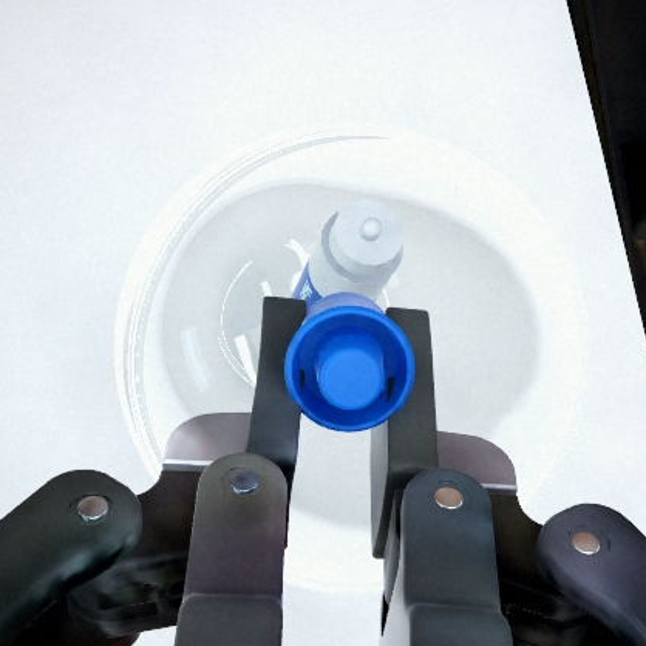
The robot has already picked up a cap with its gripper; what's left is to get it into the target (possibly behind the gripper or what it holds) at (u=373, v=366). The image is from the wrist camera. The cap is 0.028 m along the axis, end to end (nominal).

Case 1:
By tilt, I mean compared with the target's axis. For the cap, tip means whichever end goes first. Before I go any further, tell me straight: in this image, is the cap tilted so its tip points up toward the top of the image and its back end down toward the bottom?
Yes
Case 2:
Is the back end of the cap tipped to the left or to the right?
left
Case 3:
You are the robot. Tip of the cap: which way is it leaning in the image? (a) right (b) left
a
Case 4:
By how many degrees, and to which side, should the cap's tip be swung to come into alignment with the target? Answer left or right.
9 degrees, left
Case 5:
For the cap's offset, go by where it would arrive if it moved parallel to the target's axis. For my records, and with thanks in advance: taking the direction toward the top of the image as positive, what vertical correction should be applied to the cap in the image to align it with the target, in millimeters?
-5.4 mm
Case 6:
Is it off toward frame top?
Yes
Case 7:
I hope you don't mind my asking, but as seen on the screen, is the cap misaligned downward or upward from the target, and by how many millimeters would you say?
Upward, 5.4 mm
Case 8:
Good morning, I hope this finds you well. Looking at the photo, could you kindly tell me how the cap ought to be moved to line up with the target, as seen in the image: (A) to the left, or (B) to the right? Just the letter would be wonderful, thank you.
B
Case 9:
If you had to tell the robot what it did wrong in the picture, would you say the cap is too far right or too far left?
I'd say it's too far left.
